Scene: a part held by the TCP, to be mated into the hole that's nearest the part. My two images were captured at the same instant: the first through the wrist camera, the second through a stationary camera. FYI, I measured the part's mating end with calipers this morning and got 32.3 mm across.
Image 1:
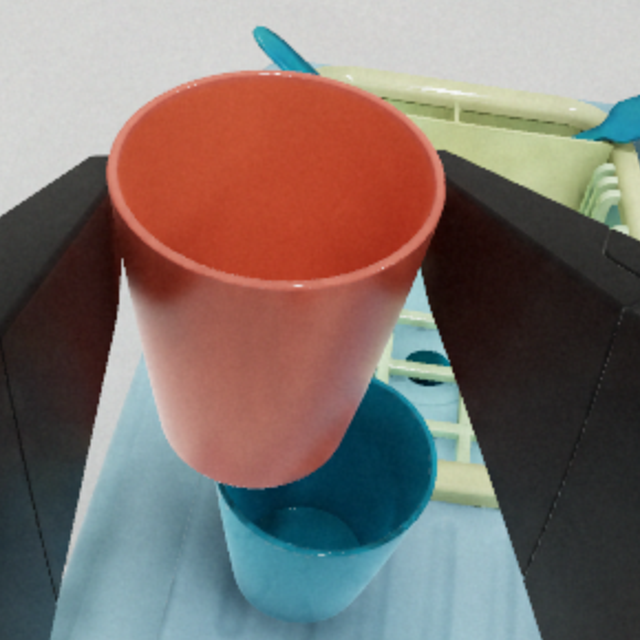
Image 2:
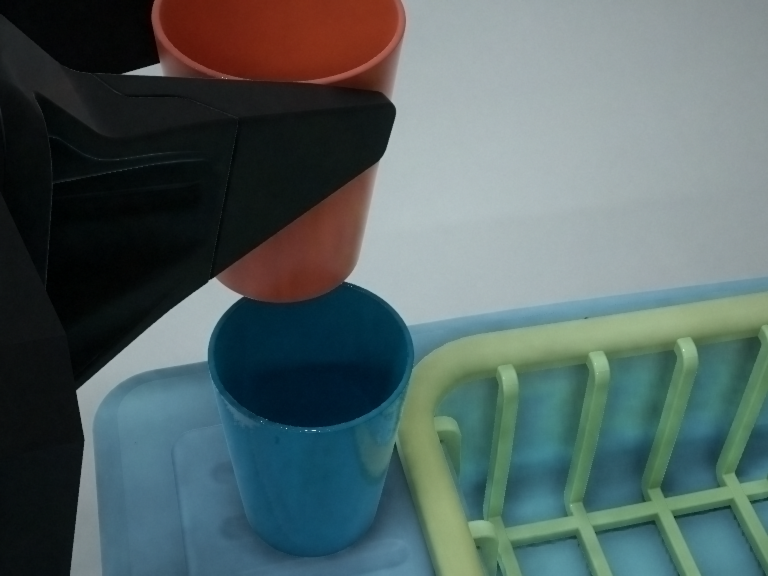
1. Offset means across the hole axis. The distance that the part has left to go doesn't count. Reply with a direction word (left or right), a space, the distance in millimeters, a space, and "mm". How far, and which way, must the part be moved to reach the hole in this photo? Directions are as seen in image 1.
right 13.5 mm
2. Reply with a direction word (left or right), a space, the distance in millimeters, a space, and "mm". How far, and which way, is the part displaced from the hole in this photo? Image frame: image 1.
left 13.5 mm
